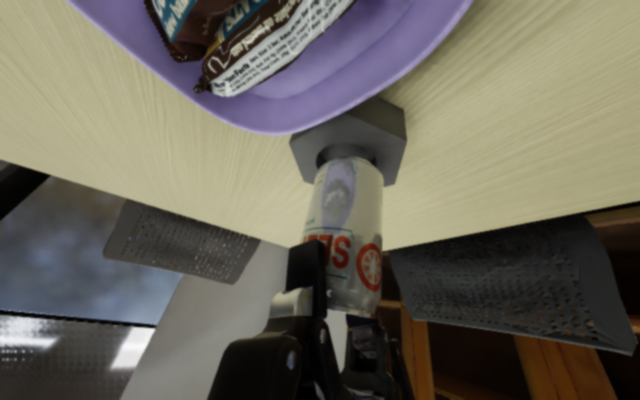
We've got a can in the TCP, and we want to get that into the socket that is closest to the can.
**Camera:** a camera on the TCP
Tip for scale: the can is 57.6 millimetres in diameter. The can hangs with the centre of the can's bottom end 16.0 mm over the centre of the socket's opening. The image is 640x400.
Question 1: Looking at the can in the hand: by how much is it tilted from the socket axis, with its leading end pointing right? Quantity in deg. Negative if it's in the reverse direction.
+1
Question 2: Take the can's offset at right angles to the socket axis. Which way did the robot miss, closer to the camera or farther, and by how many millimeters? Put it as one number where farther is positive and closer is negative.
-8.0 mm
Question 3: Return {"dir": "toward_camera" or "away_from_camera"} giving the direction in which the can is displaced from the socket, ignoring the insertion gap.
{"dir": "toward_camera"}
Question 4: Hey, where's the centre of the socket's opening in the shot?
[345, 165]
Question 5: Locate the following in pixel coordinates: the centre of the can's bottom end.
[349, 174]
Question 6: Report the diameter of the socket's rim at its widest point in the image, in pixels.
61 px
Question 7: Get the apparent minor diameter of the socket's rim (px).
41 px
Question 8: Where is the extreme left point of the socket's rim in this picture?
[315, 163]
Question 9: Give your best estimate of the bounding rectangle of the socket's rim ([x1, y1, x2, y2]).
[315, 142, 376, 183]
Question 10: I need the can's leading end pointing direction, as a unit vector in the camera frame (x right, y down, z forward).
[0.18, -0.86, 0.48]
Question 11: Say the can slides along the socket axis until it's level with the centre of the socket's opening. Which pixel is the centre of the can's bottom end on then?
[351, 160]
